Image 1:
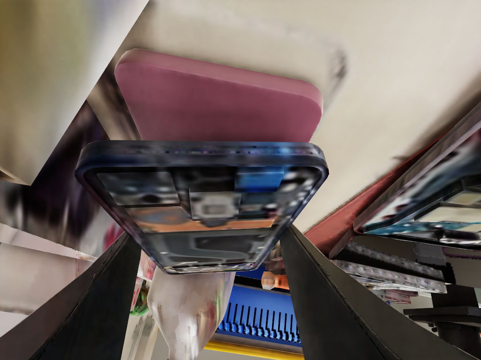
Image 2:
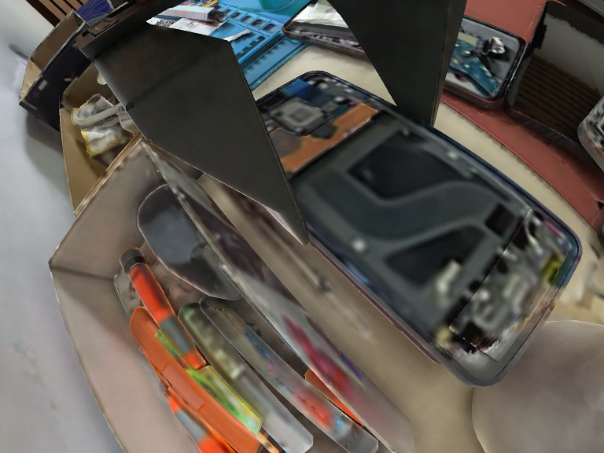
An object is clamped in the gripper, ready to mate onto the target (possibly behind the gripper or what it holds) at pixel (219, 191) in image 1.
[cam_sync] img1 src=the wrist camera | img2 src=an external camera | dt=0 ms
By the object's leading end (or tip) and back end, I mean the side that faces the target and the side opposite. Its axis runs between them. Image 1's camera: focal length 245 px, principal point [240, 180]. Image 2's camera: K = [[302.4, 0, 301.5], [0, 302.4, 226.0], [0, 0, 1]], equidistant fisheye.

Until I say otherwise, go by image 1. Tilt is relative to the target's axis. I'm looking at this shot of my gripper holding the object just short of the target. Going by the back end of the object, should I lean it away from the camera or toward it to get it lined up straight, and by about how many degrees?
Away from the camera, 5°

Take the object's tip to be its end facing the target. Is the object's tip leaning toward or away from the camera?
It's leaning away from the camera.

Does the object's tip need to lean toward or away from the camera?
It needs to lean toward the camera.

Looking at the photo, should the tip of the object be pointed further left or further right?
It should be pointed further right.

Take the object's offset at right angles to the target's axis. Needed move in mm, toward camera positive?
5.2 mm

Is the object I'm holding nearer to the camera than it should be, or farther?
It's farther than it should be.

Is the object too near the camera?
No
